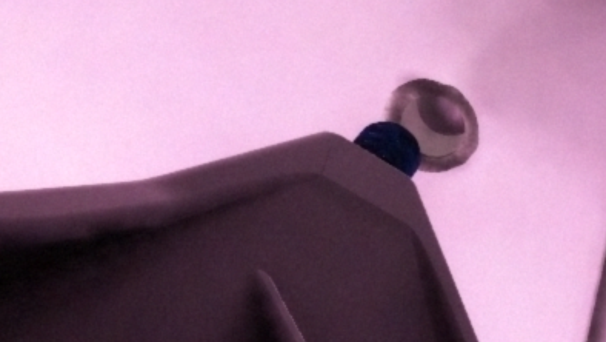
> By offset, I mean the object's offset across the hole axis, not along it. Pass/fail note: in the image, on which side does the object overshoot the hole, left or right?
Left
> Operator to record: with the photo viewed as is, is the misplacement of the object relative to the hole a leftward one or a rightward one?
Leftward
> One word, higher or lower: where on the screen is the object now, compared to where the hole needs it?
higher
